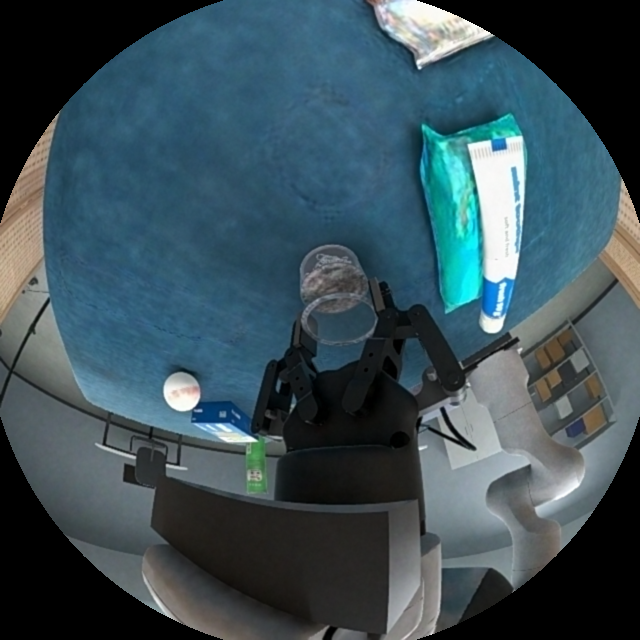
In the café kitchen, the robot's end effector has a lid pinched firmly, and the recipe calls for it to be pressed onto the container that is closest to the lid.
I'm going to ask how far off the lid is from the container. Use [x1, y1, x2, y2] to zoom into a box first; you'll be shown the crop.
[270, 220, 400, 350]
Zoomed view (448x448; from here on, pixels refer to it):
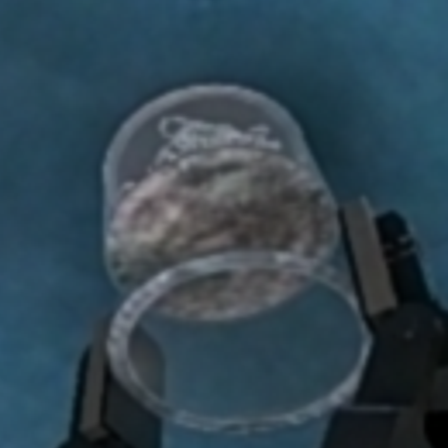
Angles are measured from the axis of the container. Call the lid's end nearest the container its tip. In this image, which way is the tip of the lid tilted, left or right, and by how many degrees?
Right, 6 degrees
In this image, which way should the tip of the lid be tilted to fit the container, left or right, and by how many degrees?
Left, 6 degrees
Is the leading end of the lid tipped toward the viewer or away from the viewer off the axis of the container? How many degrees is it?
away, 2°
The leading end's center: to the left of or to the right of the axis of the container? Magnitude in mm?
0 mm
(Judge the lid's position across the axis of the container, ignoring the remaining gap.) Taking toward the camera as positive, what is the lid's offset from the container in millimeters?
-3 mm
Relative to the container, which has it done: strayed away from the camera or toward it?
away
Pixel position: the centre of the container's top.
(222, 242)
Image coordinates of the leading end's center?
(244, 333)
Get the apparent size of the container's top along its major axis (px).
238 px
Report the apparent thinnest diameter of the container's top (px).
172 px
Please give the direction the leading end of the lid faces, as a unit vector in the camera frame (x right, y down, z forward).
[0.00, -0.76, 0.65]
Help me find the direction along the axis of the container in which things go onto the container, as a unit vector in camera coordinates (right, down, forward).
[-0.11, -0.76, 0.64]
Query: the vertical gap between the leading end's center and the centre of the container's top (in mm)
27 mm
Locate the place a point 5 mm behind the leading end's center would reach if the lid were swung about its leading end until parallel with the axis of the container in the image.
(248, 350)
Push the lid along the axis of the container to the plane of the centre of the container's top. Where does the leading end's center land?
(225, 250)
